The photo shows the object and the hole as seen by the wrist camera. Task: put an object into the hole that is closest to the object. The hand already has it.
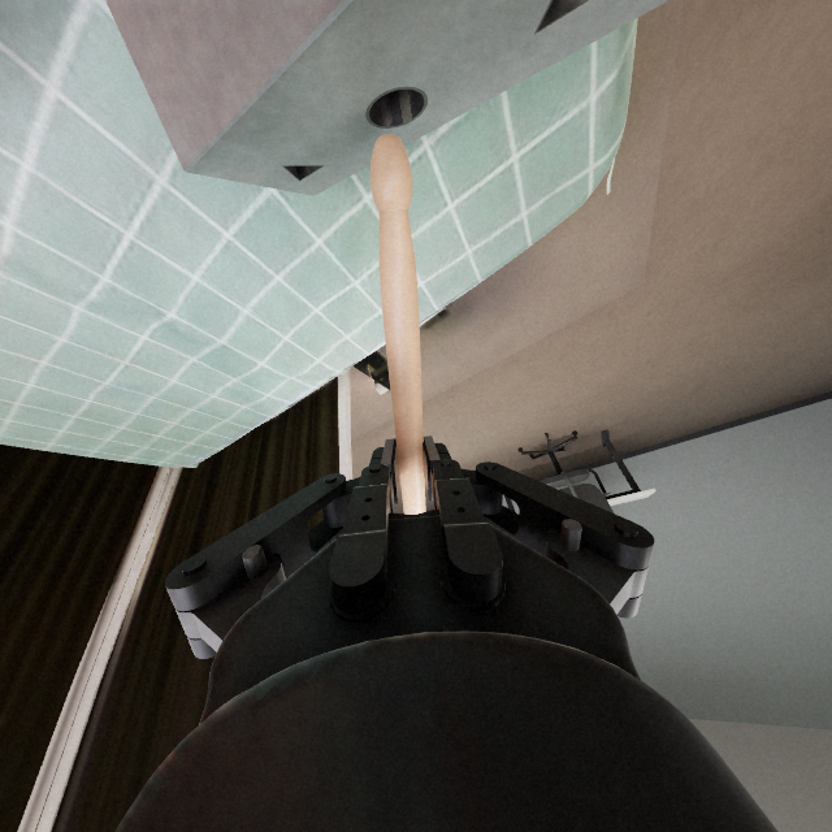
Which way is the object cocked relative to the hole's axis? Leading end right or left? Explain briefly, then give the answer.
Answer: Leading end at (388, 136)
50 mm back along its center line: (400, 306)
If it were straight, that would be at (417, 306)
The difference has a component of 17.4 px left
At about 2.42 px/mm, that's 17.4 / 2.42 = 7.2 mm
Its rear end leans asin(7.2 / 50) = 8° that way, so its leading end points right
=> right
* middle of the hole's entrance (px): (396, 109)
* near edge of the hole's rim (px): (394, 91)
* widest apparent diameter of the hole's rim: 57 px
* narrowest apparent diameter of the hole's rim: 34 px
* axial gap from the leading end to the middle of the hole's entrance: 6.4 mm
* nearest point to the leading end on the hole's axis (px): (401, 137)
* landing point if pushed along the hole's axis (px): (383, 107)
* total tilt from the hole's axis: 10 deg
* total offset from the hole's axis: 4.9 mm
